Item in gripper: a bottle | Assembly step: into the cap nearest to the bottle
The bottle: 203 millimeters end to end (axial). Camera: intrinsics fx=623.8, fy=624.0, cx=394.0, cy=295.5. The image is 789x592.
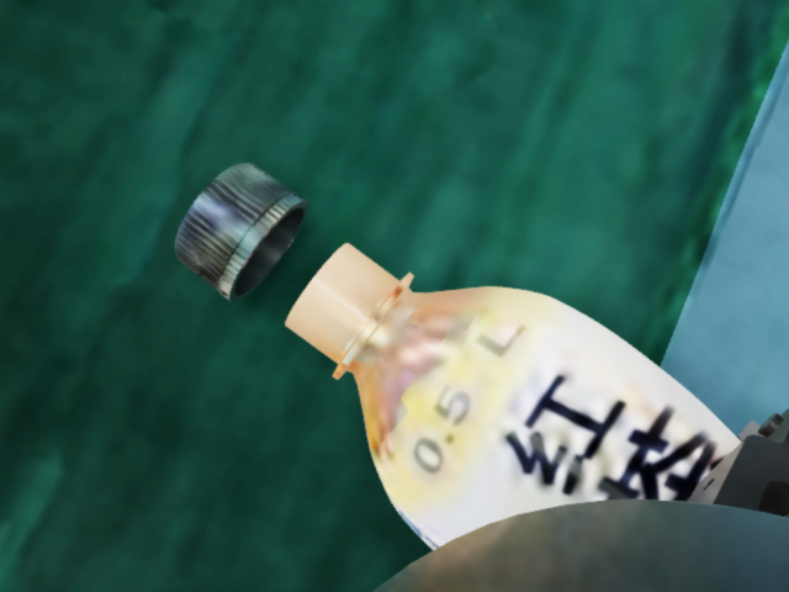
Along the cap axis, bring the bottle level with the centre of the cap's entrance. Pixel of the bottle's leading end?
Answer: (270, 250)
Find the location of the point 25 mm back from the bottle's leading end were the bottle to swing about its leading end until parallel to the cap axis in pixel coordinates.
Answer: (402, 345)
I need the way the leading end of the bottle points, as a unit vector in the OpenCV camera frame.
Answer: [-0.81, -0.59, 0.02]
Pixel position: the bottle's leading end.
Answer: (316, 284)
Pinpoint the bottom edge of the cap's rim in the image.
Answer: (237, 295)
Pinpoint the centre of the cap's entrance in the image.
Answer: (269, 251)
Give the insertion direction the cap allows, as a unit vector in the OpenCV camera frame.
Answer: [-0.81, -0.58, 0.02]
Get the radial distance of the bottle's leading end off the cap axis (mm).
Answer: 0.3
